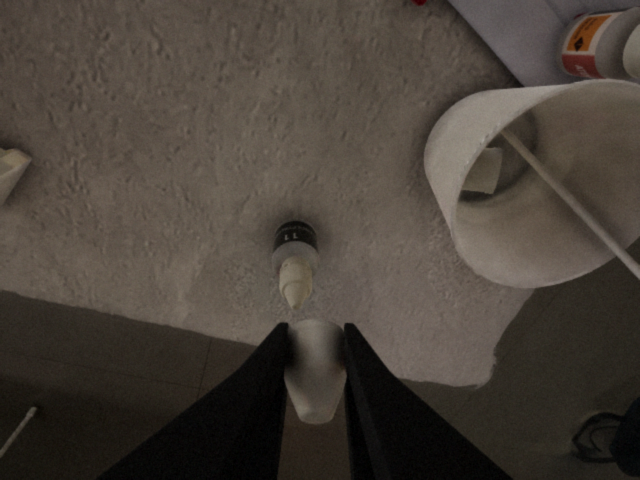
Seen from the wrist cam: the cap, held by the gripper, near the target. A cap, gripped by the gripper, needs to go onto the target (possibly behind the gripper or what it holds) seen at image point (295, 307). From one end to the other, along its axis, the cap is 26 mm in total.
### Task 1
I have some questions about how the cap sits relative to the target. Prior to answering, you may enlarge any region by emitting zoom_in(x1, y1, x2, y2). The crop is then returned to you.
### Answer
zoom_in(180, 250, 410, 480)
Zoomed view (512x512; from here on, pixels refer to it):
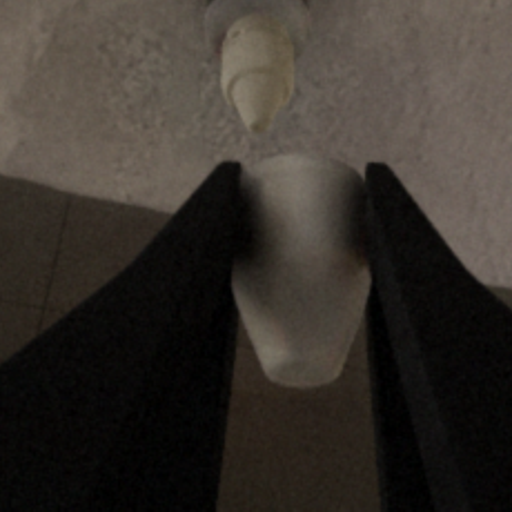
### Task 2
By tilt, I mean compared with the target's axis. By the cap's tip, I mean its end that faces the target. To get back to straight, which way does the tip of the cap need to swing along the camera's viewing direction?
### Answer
Away from the camera
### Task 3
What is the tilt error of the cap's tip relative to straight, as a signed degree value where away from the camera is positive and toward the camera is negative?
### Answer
-13°
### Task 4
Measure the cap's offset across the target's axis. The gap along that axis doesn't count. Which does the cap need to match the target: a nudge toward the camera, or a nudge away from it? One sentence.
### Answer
It needs a nudge away from the camera.
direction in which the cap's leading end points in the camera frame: [-0.03, -0.67, 0.74]
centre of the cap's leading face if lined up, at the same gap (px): (254, 211)
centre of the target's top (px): (257, 127)
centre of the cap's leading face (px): (300, 190)
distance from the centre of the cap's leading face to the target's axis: 7.9 mm
